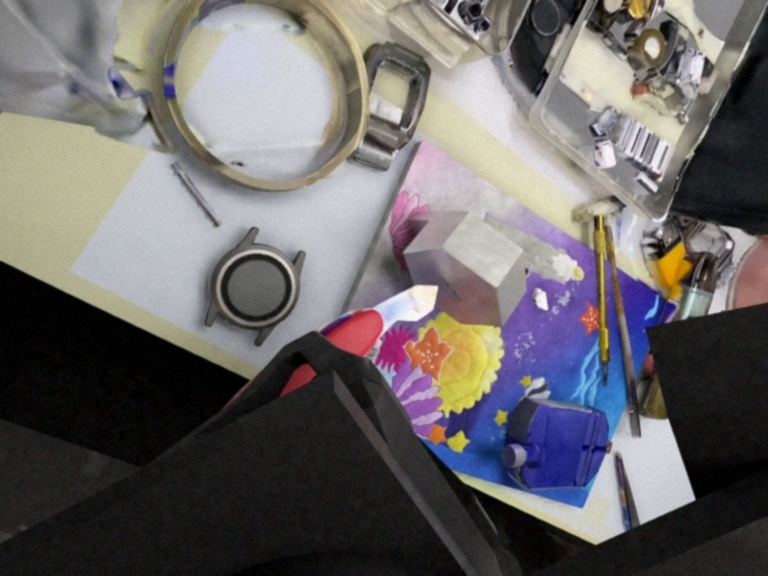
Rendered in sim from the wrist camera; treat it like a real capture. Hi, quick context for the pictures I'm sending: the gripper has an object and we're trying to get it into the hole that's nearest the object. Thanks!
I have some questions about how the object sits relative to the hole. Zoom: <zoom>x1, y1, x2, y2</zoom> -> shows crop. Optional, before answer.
<zoom>330, 240, 490, 400</zoom>
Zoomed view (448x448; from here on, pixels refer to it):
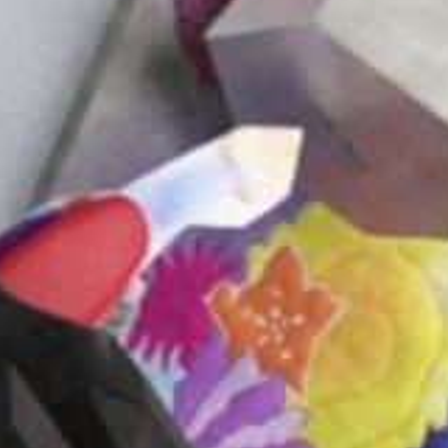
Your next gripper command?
Swing the object's tail end 13° to the right and 2° away from the viewer, pivoting on its leading end. Move the object 5.6 mm to the right and 2.4 mm away from the viewer. Then guide it straight in.
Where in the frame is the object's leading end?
(302, 129)
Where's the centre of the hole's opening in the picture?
(340, 139)
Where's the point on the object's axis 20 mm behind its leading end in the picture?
(208, 202)
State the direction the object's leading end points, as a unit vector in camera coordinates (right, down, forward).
[0.74, -0.54, 0.39]
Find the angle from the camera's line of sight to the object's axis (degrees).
62
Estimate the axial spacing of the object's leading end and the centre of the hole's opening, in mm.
4.0
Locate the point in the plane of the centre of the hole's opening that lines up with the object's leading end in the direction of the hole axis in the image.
(316, 111)
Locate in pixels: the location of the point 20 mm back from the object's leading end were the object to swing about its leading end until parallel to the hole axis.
(228, 224)
